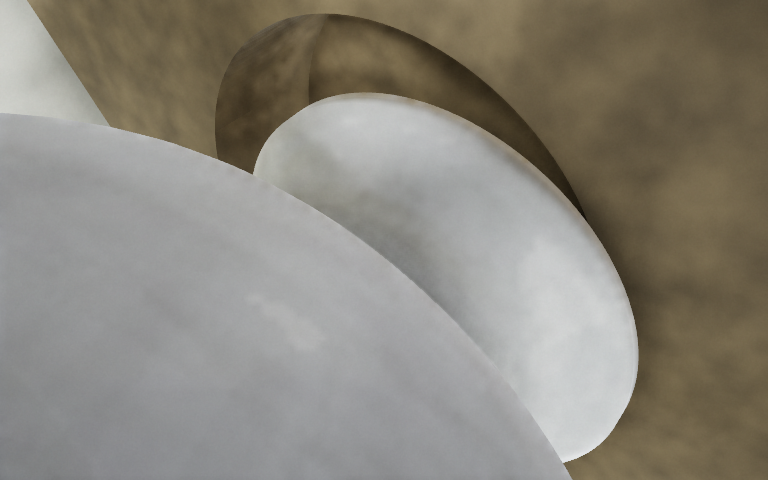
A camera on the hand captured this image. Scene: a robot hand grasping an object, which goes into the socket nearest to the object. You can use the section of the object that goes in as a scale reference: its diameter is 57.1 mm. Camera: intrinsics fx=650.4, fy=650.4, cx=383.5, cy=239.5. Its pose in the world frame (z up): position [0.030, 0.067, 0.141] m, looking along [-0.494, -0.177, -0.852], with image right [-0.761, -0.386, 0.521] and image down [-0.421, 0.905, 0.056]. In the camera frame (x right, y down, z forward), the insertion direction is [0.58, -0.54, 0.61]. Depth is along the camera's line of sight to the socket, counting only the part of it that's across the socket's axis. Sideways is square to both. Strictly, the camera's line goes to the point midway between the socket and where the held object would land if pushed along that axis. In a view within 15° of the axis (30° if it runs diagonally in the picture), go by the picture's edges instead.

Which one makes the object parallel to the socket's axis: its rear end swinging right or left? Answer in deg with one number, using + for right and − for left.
0
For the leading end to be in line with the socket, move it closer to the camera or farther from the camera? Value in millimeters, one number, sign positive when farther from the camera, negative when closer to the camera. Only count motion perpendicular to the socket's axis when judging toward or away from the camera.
+12.0
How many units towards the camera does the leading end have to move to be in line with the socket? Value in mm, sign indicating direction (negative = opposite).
-12.0
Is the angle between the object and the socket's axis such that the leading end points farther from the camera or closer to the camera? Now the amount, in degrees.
0°
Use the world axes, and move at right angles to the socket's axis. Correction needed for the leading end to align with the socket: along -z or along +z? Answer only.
-z
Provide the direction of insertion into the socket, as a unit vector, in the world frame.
[-0.51, -0.82, -0.25]
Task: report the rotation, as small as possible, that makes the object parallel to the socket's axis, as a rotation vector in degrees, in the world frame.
[0, 0, 0]
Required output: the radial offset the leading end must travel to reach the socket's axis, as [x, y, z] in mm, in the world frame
[2.9, 2.4, -13.7]
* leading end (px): [423, 293]
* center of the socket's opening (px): [380, 245]
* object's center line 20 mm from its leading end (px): [302, 428]
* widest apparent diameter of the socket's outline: 477 px
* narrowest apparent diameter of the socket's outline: 296 px
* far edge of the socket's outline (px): [308, 327]
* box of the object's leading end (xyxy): [263, 92, 638, 452]
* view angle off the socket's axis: 53°
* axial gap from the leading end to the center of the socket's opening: 9.7 mm
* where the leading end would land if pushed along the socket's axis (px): [468, 244]
